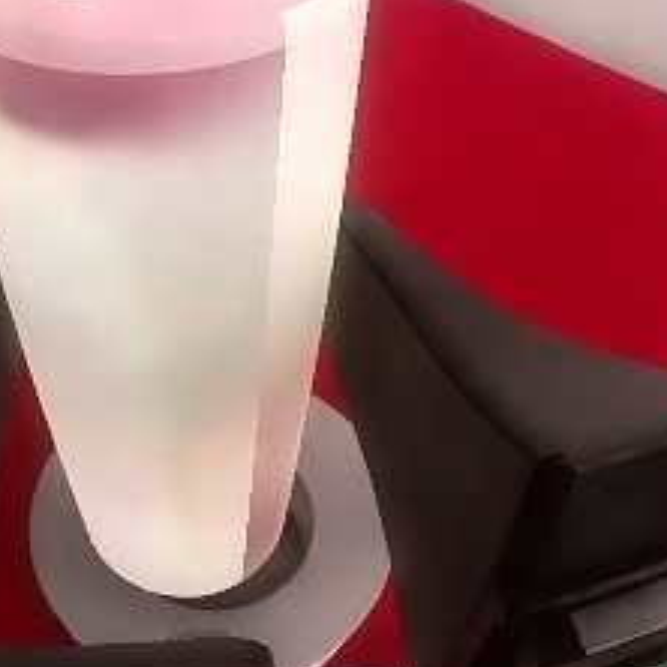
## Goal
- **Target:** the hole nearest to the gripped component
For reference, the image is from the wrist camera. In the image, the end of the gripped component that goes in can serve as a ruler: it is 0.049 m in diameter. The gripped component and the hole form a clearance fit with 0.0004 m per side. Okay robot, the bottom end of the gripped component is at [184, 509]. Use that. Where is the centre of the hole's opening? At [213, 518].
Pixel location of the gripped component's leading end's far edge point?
[184, 427]

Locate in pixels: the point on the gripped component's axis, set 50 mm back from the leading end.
[178, 419]

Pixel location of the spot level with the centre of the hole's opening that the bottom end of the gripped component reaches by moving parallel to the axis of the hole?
[184, 510]

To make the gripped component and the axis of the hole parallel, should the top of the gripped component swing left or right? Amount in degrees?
0°

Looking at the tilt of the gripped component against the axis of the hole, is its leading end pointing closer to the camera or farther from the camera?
closer

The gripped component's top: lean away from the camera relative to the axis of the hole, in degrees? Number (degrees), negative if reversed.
2

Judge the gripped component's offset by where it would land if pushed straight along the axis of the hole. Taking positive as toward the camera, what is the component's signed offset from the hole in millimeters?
-2 mm

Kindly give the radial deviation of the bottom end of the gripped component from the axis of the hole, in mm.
7 mm
